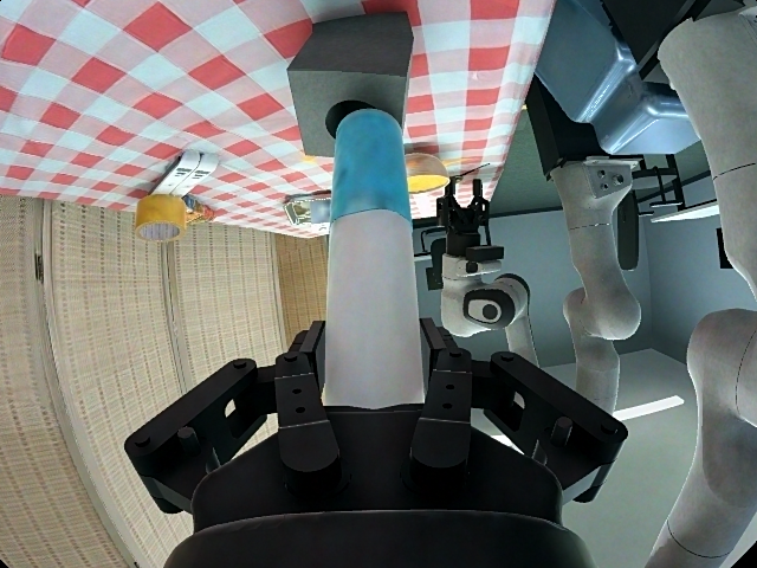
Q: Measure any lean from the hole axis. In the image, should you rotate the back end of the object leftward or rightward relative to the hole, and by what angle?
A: Leftward, 9°
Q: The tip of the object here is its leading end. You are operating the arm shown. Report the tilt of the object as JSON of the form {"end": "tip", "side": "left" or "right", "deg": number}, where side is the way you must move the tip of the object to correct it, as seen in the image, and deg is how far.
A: {"end": "tip", "side": "right", "deg": 9}
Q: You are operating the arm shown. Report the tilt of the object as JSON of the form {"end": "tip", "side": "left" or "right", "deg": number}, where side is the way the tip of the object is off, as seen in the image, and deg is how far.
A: {"end": "tip", "side": "left", "deg": 9}
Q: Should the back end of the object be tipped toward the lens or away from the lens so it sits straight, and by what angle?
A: Away from the lens, 5°
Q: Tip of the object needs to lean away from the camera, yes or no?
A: No
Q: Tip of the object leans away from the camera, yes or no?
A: Yes
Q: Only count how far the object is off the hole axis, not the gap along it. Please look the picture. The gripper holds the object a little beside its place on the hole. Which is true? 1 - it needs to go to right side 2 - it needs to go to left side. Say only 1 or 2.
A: 2
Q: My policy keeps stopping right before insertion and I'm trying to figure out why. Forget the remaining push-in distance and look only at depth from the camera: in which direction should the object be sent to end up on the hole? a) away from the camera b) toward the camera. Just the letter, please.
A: a
